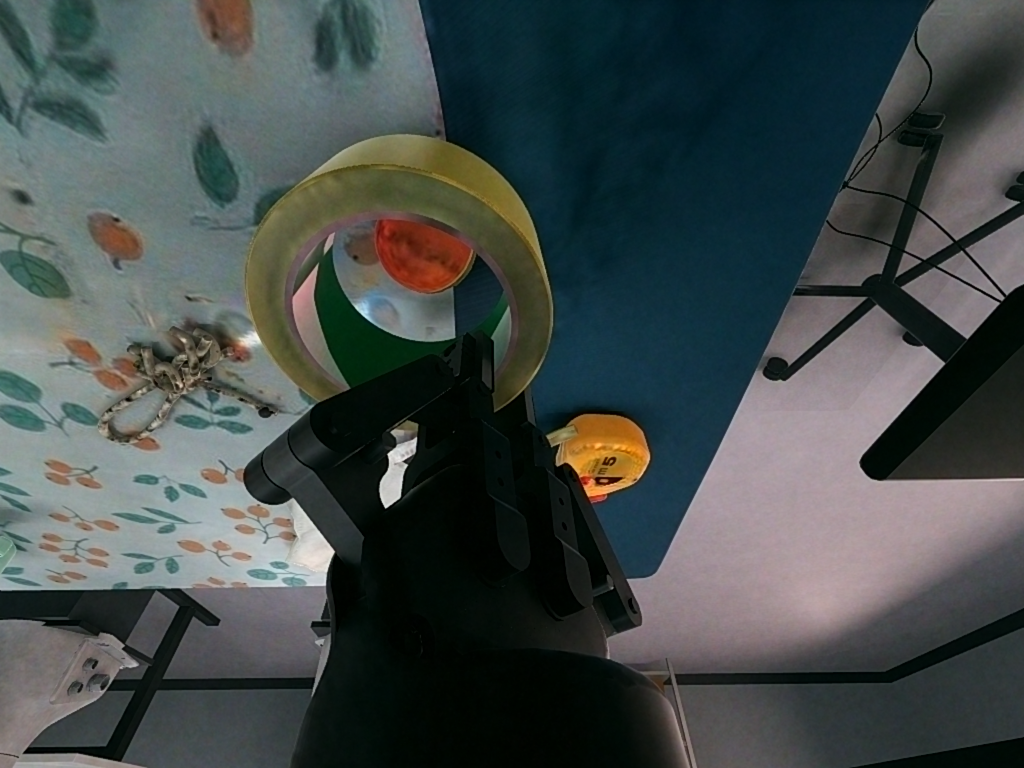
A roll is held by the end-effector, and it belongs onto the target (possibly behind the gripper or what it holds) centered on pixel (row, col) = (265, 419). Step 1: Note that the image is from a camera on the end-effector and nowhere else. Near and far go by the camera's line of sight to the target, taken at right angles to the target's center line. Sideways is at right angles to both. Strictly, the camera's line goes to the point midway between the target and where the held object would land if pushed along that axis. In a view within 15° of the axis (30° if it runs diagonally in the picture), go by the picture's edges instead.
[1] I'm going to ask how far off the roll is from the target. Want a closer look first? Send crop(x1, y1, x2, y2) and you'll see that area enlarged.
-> crop(220, 40, 630, 450)
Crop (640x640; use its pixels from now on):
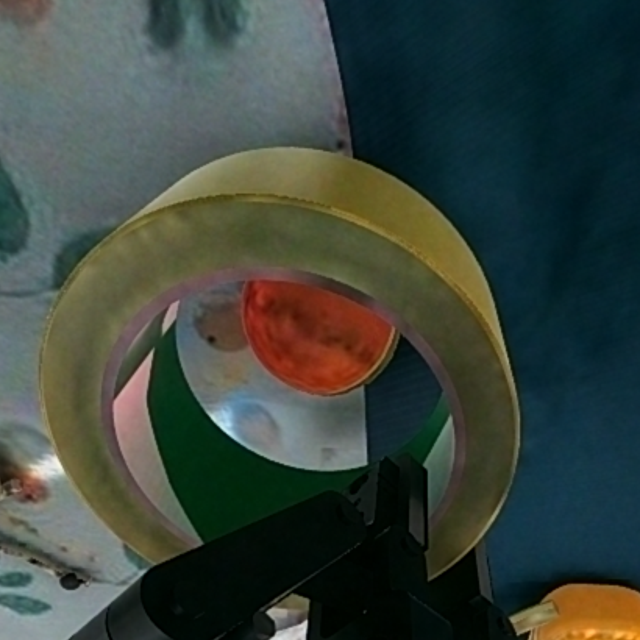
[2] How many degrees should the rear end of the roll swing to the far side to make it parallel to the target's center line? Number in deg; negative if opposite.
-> 4
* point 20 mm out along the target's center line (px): (299, 387)
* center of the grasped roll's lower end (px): (314, 359)
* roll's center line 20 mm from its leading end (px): (305, 392)
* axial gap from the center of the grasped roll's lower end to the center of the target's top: 6 mm
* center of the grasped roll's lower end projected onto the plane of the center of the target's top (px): (317, 348)
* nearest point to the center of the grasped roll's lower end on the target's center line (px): (307, 362)
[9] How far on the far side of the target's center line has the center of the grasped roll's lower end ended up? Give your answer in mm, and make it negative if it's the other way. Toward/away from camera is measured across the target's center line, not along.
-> -2
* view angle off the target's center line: 30°
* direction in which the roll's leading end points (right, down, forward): [-0.04, -0.63, 0.78]
